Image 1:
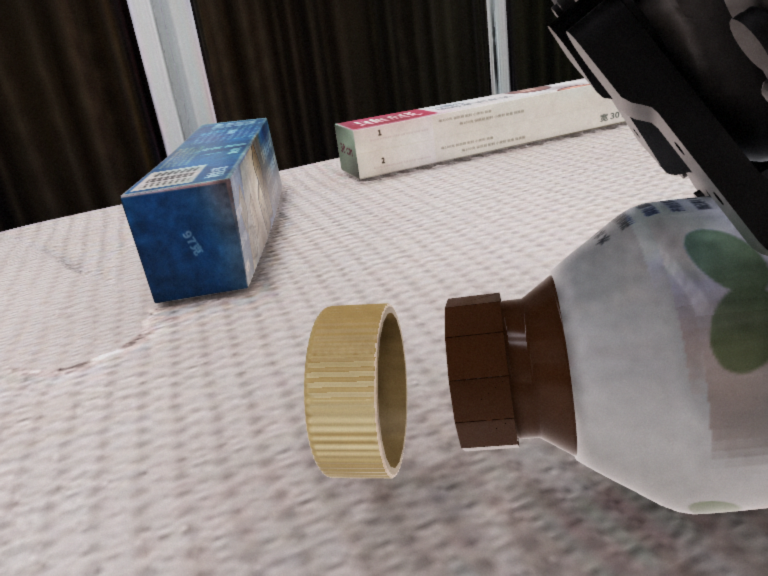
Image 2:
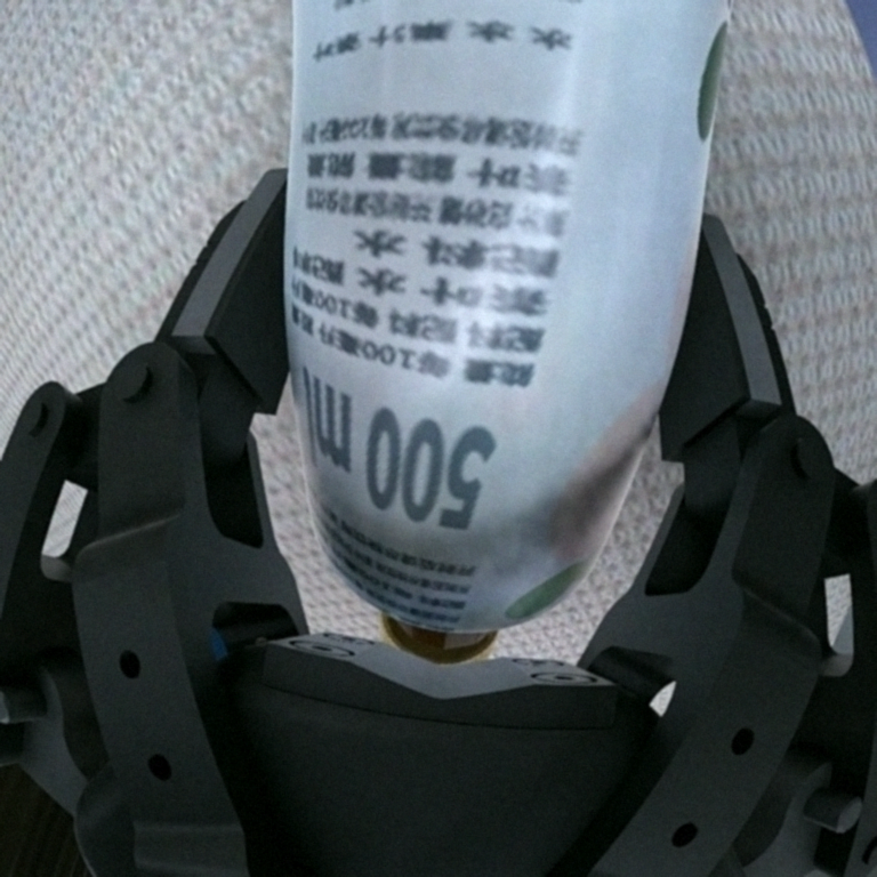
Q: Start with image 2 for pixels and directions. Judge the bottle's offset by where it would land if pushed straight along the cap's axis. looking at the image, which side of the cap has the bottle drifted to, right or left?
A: right
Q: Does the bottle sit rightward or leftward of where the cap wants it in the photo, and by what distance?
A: Rightward, 0.8 mm
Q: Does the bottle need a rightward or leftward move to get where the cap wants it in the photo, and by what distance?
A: Leftward, 0.8 mm
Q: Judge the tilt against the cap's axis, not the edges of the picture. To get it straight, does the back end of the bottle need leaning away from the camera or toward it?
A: Away from the camera
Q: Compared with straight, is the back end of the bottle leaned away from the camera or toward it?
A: Toward the camera
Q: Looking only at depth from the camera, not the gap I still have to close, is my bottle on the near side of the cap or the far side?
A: It's on the near side.
